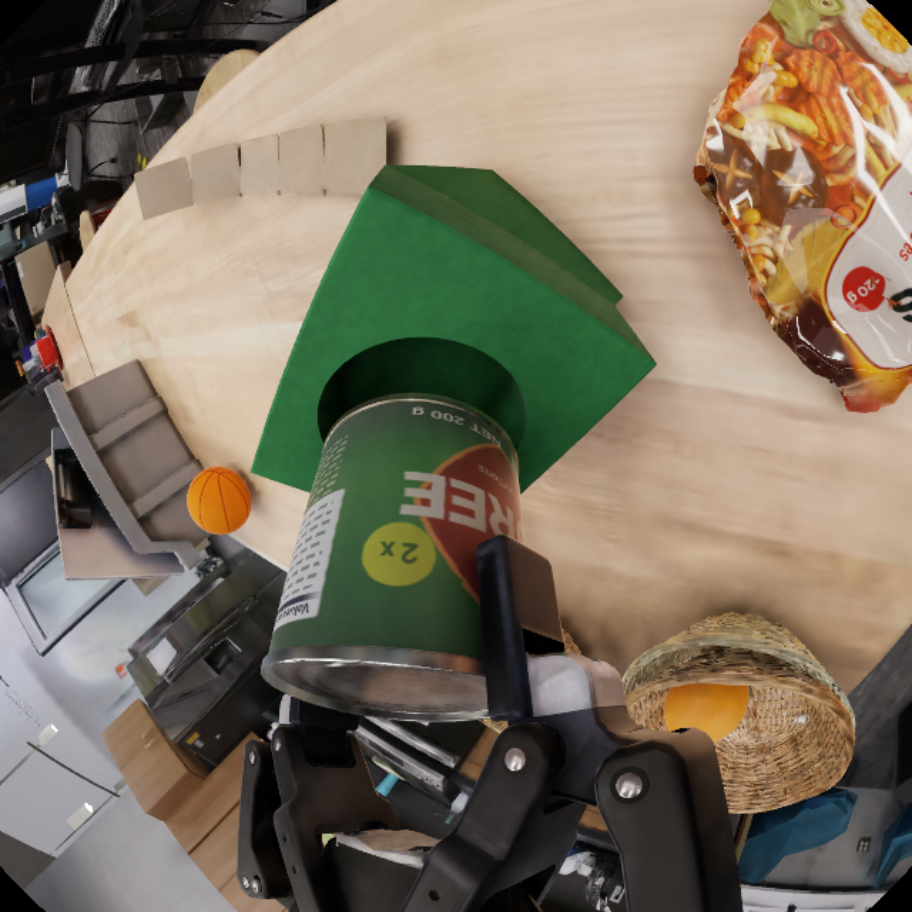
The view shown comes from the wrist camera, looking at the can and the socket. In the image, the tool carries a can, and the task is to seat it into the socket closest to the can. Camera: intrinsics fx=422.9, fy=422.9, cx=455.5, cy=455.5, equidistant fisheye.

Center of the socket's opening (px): (421, 428)
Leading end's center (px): (419, 470)
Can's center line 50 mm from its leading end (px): (406, 608)
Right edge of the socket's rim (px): (525, 429)
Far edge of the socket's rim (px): (421, 494)
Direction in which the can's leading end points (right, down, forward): [0.02, -0.71, 0.70]
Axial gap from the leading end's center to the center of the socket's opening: 7.8 mm
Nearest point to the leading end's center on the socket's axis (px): (421, 445)
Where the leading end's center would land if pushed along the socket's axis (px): (419, 454)

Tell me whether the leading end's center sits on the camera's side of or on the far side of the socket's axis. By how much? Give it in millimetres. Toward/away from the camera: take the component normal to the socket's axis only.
Far side, 12.2 mm

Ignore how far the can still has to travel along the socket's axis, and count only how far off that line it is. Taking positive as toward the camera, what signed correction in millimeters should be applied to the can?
+12.2 mm

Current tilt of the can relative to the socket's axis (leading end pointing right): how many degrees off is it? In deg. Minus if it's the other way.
+4

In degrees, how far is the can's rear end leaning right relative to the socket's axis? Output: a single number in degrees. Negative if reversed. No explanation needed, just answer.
-4
